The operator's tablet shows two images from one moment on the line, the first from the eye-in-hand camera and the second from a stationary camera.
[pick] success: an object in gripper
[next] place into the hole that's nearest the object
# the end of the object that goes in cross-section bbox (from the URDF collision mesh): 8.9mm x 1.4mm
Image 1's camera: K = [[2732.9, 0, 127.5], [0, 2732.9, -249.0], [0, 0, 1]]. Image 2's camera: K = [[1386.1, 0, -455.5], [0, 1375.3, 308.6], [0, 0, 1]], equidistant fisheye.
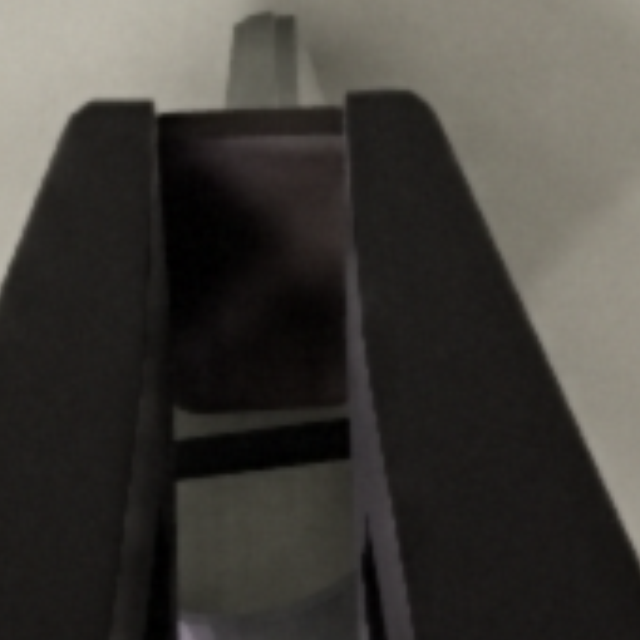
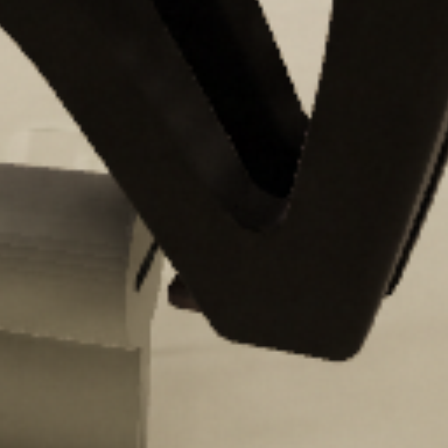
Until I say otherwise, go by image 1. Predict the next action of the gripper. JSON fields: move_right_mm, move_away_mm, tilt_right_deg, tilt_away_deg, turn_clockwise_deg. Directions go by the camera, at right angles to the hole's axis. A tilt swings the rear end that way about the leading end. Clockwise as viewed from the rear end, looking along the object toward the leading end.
{"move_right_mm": -1.6, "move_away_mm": 0.7, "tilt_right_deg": -9, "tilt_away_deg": 9, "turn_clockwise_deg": 1}

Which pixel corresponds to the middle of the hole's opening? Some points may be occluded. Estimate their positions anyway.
(248, 451)

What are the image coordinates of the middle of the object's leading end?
(264, 399)

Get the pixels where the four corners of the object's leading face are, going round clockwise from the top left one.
(171, 387), (357, 383), (358, 410), (171, 414)

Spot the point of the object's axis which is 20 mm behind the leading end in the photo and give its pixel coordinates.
(243, 125)

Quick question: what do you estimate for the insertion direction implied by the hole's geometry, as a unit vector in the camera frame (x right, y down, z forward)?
[0.28, 0.75, 0.60]

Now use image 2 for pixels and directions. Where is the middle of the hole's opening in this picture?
(146, 264)

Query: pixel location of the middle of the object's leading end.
(177, 276)

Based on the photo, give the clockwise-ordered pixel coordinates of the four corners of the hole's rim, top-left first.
(157, 230), (158, 249), (135, 299), (134, 279)

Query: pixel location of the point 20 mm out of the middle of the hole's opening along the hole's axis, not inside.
(340, 289)

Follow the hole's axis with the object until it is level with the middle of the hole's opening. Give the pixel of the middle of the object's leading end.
(142, 272)

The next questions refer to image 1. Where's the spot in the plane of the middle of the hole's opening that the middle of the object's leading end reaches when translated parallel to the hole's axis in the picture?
(284, 448)
